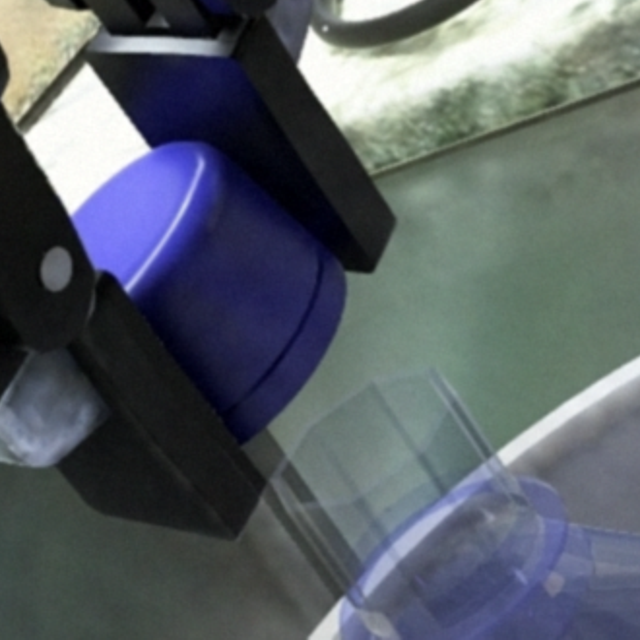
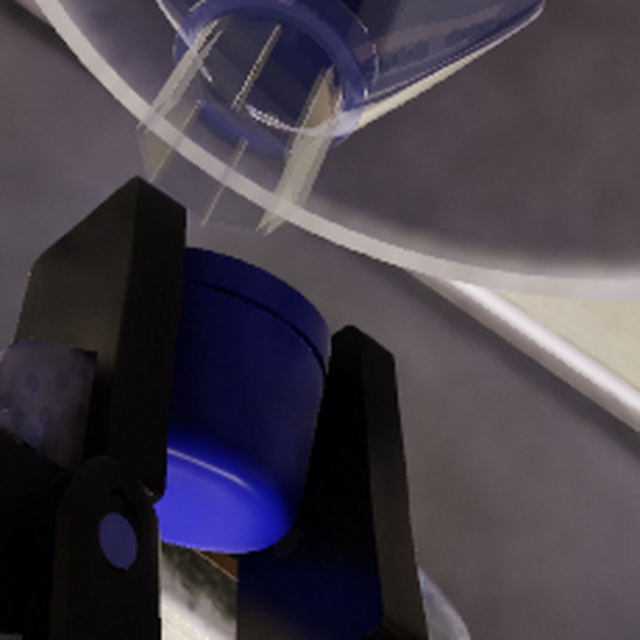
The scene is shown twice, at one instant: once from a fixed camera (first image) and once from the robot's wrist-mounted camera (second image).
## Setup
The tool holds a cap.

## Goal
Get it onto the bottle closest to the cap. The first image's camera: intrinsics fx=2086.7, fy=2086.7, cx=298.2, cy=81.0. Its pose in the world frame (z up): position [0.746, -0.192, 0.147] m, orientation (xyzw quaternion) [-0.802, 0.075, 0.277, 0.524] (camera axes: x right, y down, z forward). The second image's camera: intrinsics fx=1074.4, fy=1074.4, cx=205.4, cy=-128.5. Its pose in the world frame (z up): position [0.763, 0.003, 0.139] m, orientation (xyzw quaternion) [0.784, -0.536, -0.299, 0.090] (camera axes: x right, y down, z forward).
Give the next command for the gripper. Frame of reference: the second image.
Tilt the cap's tail end 10° to the left and 7° nearer to the camera, pivoting on its leading end. Shift the cap 7.9 mm to the left and 2.9 mm nearer to the camera. Then guide it straight on.
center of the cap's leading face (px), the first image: (241, 358)
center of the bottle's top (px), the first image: (362, 437)
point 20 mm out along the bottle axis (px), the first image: (274, 309)
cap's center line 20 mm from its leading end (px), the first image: (121, 249)
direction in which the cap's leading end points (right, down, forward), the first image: [0.65, 0.66, 0.38]
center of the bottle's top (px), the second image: (217, 168)
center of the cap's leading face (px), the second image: (209, 316)
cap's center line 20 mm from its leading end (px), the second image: (165, 478)
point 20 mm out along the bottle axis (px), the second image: (160, 275)
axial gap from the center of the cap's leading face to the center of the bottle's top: 19.7 mm
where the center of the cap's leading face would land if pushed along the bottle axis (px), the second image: (260, 207)
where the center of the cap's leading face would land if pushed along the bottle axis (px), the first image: (330, 485)

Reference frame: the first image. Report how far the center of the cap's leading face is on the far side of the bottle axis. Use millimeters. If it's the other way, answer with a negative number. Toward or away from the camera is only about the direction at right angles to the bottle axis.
-5.4

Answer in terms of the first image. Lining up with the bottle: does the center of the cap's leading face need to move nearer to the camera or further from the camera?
further

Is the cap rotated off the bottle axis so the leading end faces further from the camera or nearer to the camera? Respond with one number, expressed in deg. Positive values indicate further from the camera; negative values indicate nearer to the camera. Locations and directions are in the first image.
+5

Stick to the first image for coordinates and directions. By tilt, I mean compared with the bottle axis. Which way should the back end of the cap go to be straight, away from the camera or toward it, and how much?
Away from the camera, 5 degrees.
